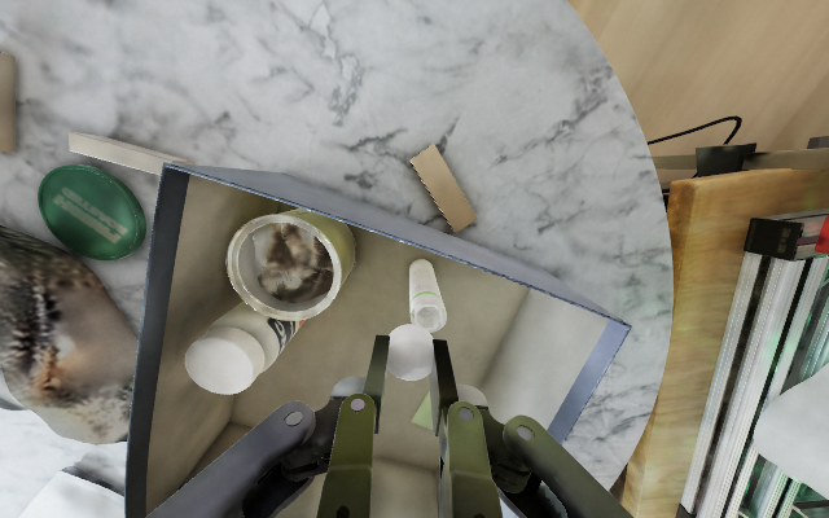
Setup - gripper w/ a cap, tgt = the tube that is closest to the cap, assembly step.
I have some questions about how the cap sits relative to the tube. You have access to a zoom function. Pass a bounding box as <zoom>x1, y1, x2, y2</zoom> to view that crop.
<zoom>350, 280, 480, 410</zoom>
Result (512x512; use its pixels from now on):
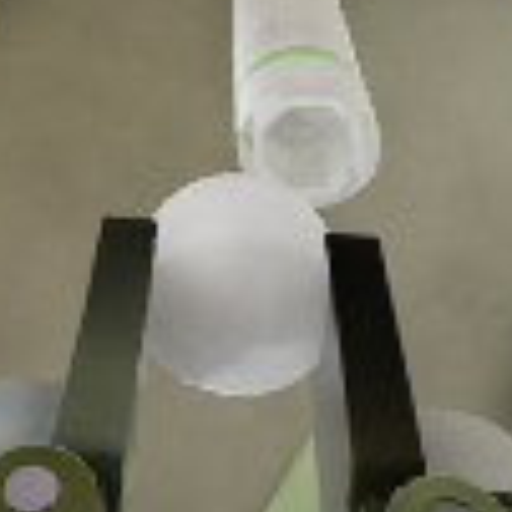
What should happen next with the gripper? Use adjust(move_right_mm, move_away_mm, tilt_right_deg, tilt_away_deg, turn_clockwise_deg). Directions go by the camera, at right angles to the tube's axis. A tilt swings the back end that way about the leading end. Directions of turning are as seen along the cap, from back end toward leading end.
adjust(11.8, 3.5, -1, 1, 0)
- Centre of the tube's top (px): [309, 147]
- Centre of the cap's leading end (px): [237, 252]
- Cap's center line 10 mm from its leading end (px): [238, 299]
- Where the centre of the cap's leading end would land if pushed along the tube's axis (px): [236, 134]
